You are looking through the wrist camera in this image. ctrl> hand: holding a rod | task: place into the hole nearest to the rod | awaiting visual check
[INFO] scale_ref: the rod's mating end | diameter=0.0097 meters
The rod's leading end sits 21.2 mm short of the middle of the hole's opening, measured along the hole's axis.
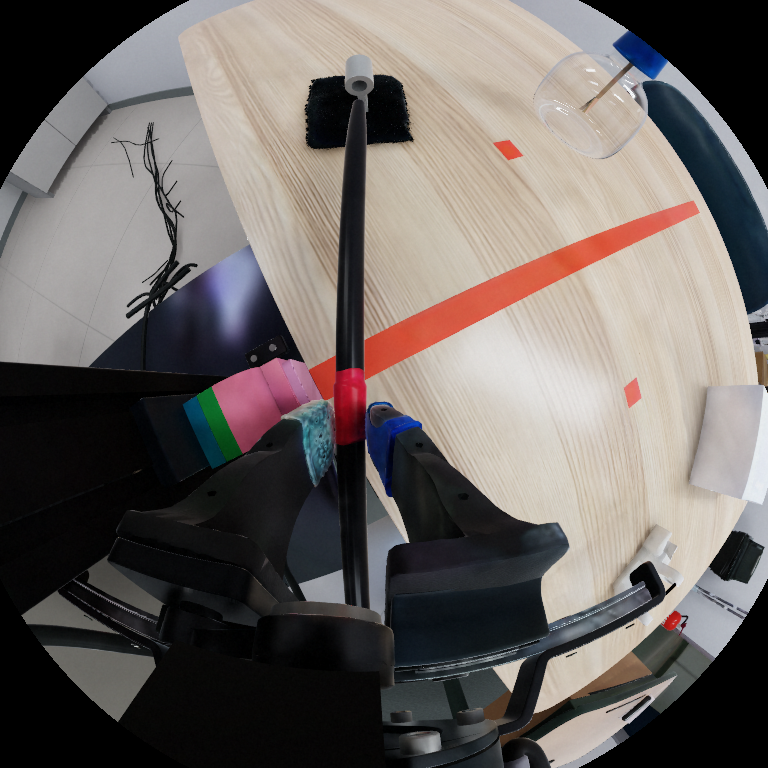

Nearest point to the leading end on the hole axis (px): (359, 101)
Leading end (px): (359, 101)
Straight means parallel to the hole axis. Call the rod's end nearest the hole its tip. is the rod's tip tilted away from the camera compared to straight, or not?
yes
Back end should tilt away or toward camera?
away
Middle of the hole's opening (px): (359, 86)
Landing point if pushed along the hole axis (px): (358, 86)
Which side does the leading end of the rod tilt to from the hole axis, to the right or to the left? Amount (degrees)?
Right, 3 degrees
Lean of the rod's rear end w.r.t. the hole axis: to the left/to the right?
Left
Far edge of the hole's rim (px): (359, 91)
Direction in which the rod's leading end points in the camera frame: [-0.01, -1.00, 0.04]
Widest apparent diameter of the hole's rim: 16 px
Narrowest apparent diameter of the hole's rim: 11 px
